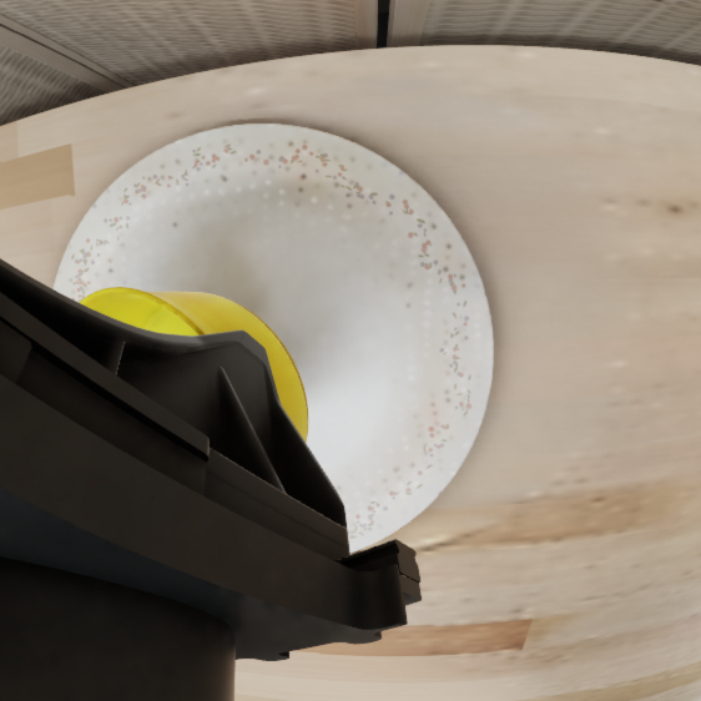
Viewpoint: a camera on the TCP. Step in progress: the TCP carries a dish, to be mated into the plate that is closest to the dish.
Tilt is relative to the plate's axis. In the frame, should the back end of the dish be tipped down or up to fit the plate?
up
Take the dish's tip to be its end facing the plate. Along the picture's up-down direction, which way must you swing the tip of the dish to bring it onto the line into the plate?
Downward
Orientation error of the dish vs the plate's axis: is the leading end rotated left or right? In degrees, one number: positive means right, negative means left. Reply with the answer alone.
22
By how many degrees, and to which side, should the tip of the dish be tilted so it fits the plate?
22° to the left
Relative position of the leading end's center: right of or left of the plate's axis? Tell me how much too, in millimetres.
Left, 4 mm
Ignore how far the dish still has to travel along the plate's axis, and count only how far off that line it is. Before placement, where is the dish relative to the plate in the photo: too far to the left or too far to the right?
It's too far to the left.
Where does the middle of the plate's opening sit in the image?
(249,373)
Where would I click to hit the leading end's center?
(215,399)
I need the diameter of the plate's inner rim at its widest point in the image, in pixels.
427 px
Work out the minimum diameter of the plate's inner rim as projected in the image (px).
407 px
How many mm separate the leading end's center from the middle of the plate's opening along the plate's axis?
48 mm
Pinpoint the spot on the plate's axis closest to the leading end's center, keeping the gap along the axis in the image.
(224,403)
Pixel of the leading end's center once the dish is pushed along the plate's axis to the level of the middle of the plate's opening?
(242,370)
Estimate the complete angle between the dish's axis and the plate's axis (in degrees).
22°
